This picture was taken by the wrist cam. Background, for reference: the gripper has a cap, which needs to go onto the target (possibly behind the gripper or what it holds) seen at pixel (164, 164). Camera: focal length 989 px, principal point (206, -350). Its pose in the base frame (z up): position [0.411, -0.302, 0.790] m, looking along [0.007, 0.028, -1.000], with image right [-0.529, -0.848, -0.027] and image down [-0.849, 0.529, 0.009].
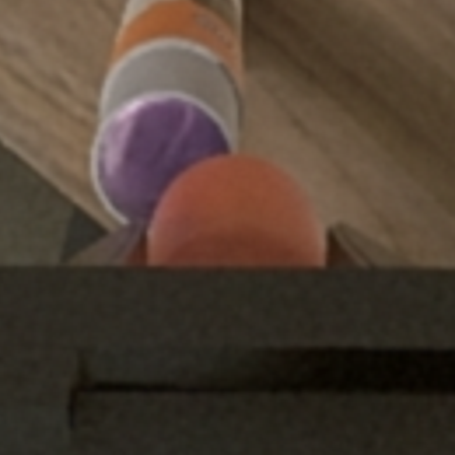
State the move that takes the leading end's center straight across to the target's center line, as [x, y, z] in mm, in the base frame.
[12.3, 6.3, 0.0]
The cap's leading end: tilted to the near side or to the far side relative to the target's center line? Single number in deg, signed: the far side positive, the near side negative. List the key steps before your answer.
If it were straight, the cap would be seen about 31° from end-on
It's seen about 25° from end-on
Its back end leans 31 - 25 = 6° to the near side, so its leading end points to the far side
So: 6
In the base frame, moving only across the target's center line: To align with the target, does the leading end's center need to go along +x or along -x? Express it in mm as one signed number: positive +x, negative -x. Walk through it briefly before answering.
Move right ≈ -12.3 mm, along [-0.58, -0.81, 0.00]
Move to the far side ≈ -6.4 mm, along [-0.81, 0.58, 0.00]
x: -12.3 × -0.58 + -6.4 × -0.81 = 12.3 mm
So: 12.3
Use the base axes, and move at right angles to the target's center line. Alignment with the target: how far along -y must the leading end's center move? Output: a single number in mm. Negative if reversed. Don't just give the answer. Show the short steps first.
Move right ≈ -12.3 mm, along [-0.58, -0.81, 0.00]
Move to the far side ≈ -6.4 mm, along [-0.81, 0.58, 0.00]
y: -12.3 × -0.81 + -6.4 × 0.58 = 6.3 mm
So: -6.3
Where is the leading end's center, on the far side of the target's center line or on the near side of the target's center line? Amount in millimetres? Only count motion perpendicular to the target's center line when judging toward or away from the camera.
far side, 6.4 mm
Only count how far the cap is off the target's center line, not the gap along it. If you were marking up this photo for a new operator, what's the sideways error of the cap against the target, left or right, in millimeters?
Right, 12.3 mm
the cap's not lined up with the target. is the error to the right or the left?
to the right
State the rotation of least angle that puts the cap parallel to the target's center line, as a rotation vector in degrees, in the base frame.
[-4, -5, 0]
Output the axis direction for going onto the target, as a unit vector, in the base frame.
[0.00, 0.00, -1.00]
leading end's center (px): (235, 243)
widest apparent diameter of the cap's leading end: 182 px
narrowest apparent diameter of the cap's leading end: 171 px
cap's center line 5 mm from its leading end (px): (235, 259)
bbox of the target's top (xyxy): [90, 91, 237, 237]
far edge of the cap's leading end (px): (230, 335)
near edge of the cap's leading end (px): (240, 153)
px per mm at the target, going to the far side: 5.9
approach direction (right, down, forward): [0.03, -0.01, 1.00]
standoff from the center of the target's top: 9.8 mm
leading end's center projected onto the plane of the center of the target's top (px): (235, 207)
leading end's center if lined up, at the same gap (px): (159, 197)
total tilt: 7°
